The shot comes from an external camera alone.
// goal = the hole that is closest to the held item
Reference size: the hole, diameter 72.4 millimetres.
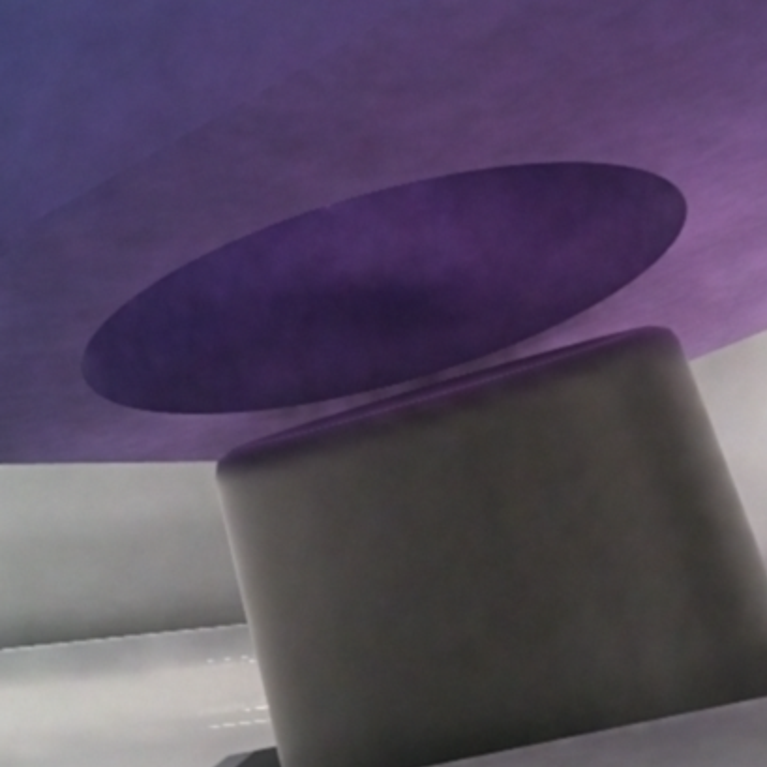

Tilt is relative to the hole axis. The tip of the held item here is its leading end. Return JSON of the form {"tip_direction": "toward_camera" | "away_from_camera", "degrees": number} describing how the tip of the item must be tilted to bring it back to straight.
{"tip_direction": "away_from_camera", "degrees": 14.3}

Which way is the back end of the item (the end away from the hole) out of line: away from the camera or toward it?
Away from the camera

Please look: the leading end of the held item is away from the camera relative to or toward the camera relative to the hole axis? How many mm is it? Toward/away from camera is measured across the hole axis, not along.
Away, 10.6 mm

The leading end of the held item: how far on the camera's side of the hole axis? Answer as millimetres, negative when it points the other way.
-10.6
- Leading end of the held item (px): x=446, y=385
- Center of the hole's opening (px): x=404, y=309
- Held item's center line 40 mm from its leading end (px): x=534, y=670
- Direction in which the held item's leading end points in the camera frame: [-0.28, -0.95, -0.12]
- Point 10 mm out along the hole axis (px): x=428, y=386
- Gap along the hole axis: 8.1 mm
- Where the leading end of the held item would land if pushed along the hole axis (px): x=428, y=327
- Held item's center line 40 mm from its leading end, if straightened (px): x=542, y=682
